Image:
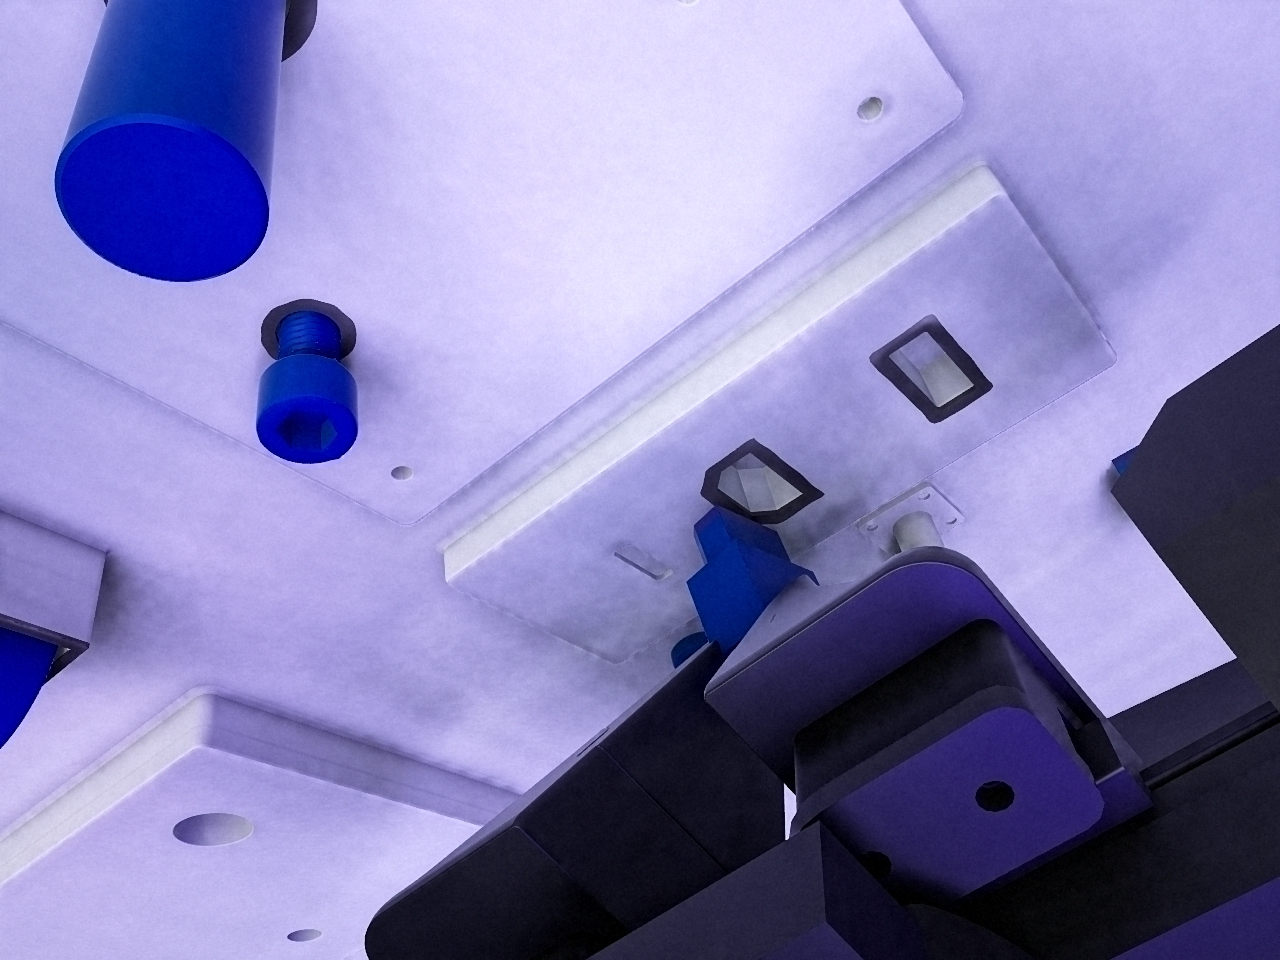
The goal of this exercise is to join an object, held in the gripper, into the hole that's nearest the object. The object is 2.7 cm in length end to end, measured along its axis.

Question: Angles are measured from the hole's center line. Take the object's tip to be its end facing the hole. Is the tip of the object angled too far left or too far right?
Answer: Too far left

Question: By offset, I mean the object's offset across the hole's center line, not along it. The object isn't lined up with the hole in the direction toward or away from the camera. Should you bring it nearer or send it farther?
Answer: Nearer

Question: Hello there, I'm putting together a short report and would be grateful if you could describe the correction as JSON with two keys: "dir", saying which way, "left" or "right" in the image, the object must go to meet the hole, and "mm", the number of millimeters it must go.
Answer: {"dir": "right", "mm": 6.6}

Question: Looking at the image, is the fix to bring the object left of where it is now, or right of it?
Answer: The fix is to bring it right.
